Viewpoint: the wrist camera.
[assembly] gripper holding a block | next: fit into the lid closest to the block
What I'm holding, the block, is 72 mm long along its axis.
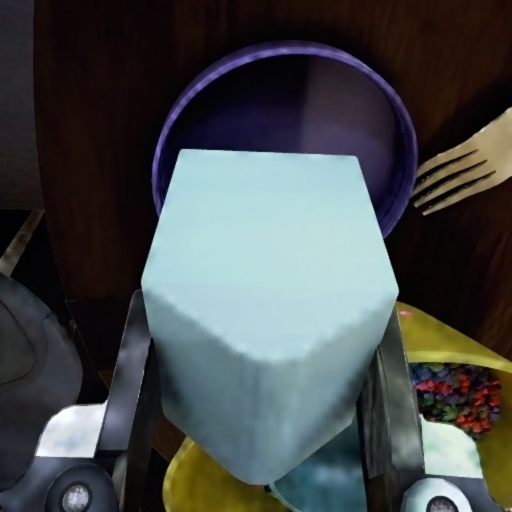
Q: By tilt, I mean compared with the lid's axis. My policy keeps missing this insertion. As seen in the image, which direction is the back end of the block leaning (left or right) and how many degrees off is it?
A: Left, 7 degrees

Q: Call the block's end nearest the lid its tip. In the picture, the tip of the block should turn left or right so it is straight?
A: left

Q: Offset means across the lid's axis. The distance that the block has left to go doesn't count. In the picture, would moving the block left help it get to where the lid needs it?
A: No

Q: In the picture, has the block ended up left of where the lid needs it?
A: Yes

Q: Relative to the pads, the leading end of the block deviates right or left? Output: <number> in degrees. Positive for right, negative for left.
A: -1

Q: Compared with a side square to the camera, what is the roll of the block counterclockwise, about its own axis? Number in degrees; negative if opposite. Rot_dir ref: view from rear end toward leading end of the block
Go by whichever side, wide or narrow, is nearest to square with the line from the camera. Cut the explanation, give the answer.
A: -2

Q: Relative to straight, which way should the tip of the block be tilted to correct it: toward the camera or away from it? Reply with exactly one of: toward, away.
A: away

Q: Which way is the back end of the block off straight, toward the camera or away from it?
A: Away from the camera, by 2°.

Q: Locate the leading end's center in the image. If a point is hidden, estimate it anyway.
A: (263, 222)

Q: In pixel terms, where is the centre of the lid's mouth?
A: (286, 190)

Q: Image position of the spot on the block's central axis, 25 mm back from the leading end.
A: (262, 276)

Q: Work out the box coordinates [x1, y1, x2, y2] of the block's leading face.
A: [179, 145, 357, 283]

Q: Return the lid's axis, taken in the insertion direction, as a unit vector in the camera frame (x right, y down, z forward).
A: [-0.09, -0.61, 0.79]

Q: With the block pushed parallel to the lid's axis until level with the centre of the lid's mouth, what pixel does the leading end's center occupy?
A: (258, 193)
